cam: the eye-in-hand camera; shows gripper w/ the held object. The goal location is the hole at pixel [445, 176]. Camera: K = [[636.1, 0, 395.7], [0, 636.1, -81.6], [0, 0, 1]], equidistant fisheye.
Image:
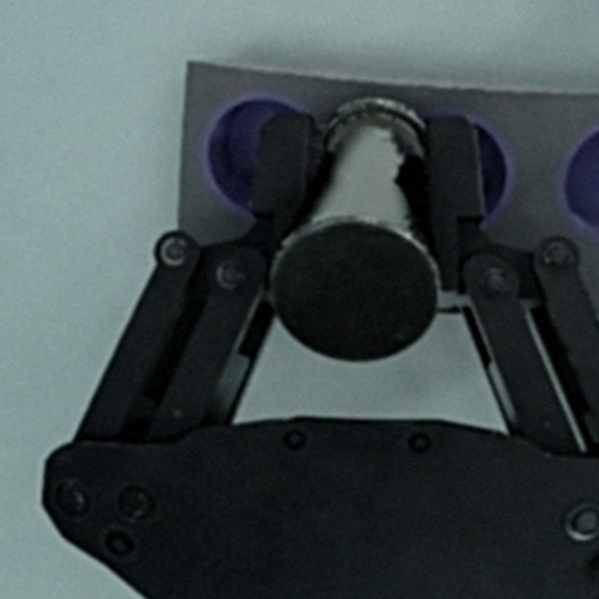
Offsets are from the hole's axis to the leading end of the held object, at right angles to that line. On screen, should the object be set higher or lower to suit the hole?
lower
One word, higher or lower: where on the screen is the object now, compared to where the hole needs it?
higher
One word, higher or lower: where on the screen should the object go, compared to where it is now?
lower
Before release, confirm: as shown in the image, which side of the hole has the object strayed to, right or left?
Left
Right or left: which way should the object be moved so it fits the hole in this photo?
right
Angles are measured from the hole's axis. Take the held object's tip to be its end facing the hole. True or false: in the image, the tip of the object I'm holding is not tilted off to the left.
False
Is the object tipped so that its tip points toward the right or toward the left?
Its tip points toward the left.
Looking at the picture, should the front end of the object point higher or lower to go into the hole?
lower
